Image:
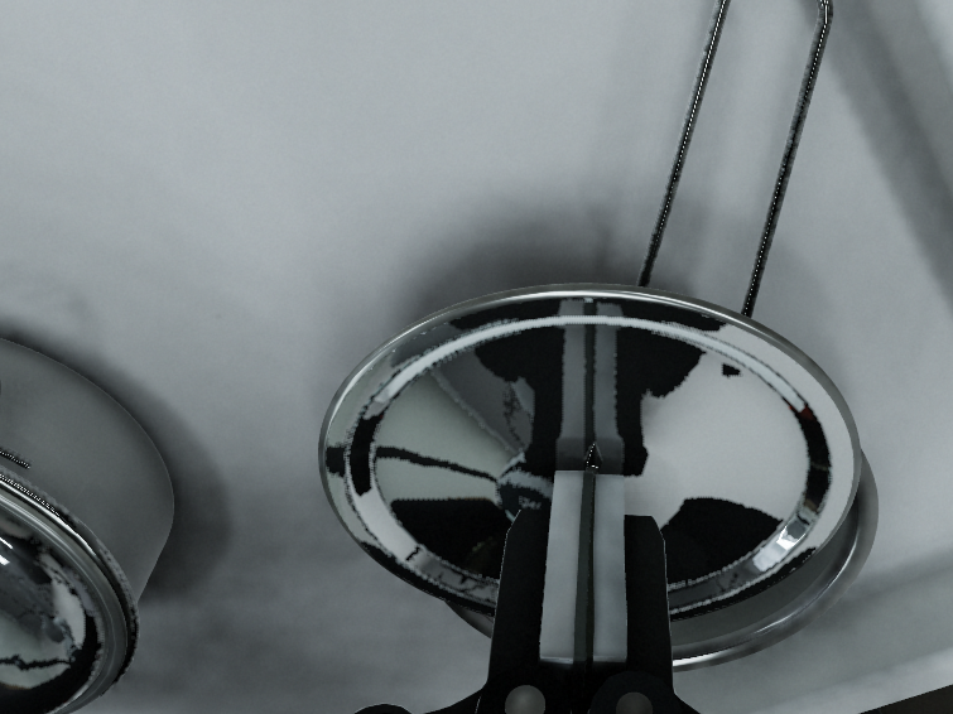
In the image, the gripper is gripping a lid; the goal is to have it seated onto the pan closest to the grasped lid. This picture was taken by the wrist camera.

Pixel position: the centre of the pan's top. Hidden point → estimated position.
[644, 539]
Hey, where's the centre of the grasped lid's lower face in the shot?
[589, 479]
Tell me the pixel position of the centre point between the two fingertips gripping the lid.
[589, 501]
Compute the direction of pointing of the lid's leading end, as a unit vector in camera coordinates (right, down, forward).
[0.01, -0.62, 0.79]
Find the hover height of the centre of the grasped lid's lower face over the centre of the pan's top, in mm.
7.3 mm
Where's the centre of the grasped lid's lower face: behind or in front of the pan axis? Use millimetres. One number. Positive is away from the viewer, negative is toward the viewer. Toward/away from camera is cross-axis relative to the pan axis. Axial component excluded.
-26.4
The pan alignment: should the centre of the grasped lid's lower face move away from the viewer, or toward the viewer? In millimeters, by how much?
away, 26.4 mm
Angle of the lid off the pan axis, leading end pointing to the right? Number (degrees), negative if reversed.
1
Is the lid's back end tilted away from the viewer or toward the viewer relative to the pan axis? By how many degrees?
away, 6°
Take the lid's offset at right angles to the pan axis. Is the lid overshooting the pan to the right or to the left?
left
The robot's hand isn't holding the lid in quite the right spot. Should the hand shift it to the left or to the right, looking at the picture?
It should shift it to the right.
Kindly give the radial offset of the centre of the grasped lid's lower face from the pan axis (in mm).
28.5 mm
